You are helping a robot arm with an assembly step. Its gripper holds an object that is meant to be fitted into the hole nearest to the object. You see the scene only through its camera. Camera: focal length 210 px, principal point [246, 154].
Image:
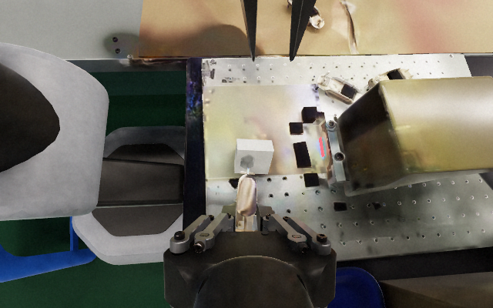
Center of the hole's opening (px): [247, 162]
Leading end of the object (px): [247, 171]
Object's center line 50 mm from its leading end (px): [245, 205]
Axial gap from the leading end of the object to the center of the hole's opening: 20.4 mm
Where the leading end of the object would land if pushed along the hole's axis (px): [246, 160]
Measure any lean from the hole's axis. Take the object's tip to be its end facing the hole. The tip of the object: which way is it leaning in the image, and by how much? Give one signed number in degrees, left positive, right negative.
-6°
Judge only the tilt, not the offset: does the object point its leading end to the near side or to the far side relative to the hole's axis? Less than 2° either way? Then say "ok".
ok
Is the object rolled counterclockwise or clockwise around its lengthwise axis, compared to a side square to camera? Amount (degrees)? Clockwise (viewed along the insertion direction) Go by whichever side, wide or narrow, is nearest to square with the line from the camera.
Clockwise, 5°
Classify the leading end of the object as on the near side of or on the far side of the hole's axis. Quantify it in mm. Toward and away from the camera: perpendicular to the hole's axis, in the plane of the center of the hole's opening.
Near side, 3.9 mm
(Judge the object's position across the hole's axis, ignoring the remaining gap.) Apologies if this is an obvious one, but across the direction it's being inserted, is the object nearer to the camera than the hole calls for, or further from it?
nearer
